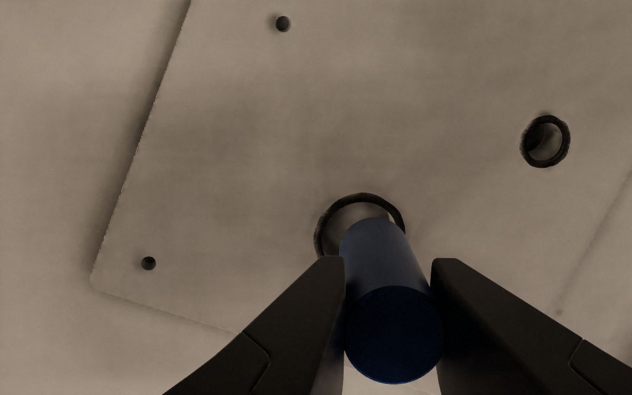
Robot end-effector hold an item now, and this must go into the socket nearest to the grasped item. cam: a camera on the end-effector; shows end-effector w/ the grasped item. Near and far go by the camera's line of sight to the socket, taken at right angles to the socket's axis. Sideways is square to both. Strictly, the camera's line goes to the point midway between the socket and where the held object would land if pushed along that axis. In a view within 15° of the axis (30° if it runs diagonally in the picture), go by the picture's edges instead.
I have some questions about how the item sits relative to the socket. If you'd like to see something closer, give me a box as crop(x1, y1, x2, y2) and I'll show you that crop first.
crop(230, 135, 490, 395)
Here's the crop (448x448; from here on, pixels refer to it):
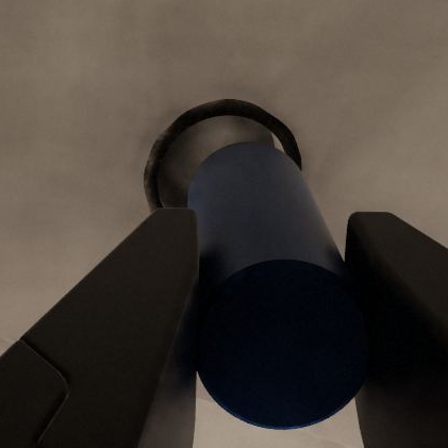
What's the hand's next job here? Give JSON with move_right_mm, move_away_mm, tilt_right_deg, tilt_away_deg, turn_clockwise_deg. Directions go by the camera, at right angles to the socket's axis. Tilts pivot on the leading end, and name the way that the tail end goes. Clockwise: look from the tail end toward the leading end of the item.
{"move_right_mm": -1.4, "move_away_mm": -1.1, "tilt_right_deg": 5, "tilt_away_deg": 11, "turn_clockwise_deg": 0}
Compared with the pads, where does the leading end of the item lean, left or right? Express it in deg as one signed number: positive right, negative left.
0.0
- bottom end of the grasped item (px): [247, 199]
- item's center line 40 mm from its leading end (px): [274, 309]
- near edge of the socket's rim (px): [191, 125]
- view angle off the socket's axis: 24.4°
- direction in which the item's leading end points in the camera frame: [0.03, -0.18, 0.98]
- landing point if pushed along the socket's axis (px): [236, 180]
